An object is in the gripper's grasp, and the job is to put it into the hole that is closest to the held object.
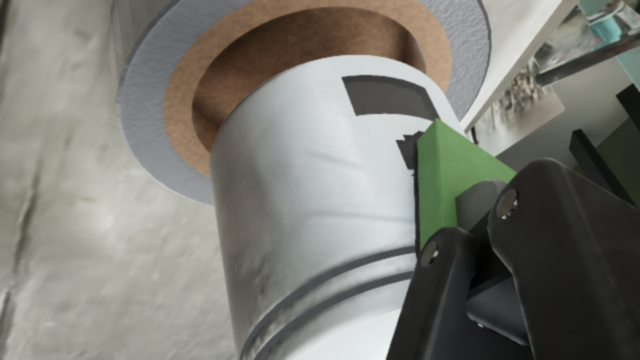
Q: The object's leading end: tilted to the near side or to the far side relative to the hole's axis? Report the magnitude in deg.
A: 8° to the far side
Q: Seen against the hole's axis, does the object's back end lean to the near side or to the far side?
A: near side
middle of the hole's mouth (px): (311,101)
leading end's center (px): (334,158)
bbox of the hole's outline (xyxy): [191, 6, 426, 176]
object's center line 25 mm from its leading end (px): (356,225)
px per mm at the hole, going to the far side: 2.3
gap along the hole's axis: 21.8 mm
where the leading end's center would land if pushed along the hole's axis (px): (316,101)
